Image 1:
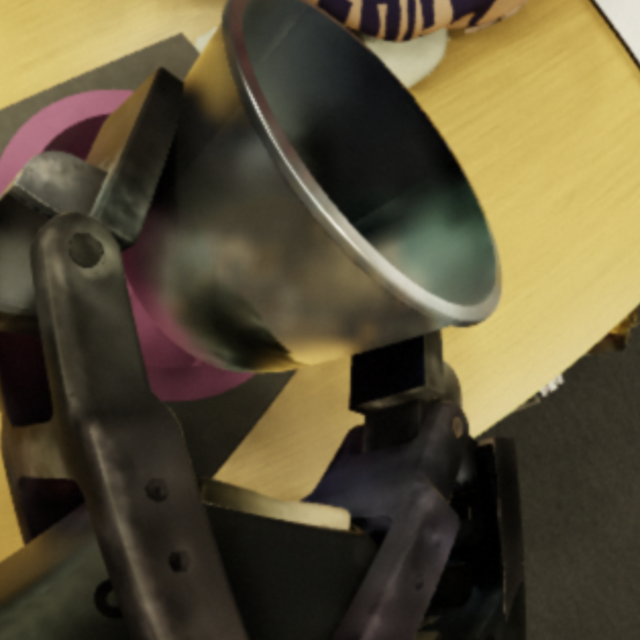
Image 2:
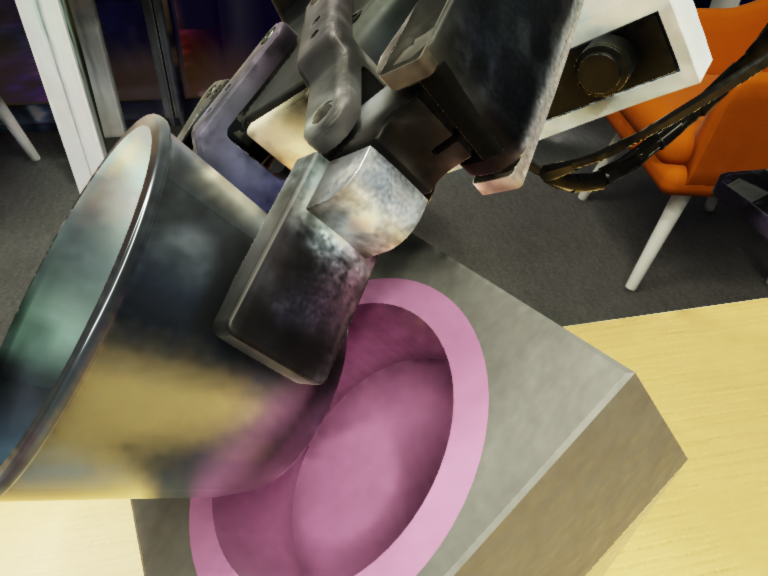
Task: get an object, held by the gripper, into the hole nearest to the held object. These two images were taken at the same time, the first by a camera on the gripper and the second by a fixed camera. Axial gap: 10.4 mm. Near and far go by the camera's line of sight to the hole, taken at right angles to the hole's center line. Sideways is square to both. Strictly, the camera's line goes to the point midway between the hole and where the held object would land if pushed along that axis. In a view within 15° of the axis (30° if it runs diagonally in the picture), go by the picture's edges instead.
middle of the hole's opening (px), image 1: (160, 229)
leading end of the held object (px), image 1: (214, 262)
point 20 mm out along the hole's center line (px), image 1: (196, 194)
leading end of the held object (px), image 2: (276, 372)
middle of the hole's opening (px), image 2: (321, 429)
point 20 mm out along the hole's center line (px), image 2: (264, 392)
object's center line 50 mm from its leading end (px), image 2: (68, 296)
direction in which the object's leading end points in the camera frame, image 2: [0.71, 0.39, 0.58]
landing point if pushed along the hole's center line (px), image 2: (303, 390)
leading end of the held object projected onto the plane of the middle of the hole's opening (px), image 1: (194, 276)
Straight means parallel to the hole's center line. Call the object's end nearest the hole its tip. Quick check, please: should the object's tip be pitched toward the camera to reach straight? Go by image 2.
No
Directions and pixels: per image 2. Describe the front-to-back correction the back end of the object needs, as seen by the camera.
Leaning toward the camera
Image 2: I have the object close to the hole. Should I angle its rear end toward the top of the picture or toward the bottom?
Top
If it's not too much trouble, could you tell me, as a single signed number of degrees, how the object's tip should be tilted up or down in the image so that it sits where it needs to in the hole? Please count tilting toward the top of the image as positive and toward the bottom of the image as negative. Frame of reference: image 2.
-12°
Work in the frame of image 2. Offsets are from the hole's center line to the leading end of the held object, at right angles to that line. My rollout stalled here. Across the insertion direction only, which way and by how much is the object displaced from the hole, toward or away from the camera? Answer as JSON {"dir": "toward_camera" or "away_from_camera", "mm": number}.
{"dir": "away_from_camera", "mm": 14}
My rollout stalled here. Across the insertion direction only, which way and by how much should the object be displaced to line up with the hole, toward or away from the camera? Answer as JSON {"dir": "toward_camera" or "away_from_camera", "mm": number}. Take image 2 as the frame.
{"dir": "toward_camera", "mm": 14}
